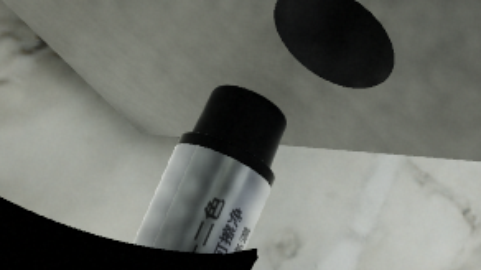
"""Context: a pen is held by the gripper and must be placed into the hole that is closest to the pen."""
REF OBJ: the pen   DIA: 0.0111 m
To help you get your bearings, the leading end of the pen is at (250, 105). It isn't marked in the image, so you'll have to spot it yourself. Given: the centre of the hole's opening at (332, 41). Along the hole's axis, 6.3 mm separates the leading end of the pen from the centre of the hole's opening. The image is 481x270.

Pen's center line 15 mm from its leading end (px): (195, 232)
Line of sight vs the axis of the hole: 56 degrees
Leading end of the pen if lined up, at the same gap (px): (300, 92)
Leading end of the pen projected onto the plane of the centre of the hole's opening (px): (279, 60)

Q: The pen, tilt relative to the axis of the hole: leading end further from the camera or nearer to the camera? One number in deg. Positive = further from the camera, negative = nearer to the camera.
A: -5

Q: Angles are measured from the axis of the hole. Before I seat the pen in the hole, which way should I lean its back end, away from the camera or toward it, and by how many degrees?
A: Toward the camera, by 5 degrees.

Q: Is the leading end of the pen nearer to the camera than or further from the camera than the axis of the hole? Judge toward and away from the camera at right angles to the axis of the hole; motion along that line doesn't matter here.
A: Further

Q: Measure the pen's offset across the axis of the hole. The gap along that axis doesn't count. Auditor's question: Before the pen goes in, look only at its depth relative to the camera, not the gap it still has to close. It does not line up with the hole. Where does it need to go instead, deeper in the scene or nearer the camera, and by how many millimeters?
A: Nearer the camera, 8.1 mm

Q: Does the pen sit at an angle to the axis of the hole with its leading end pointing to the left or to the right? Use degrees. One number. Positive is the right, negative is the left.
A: -8

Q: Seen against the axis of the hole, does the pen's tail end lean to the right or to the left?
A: Right
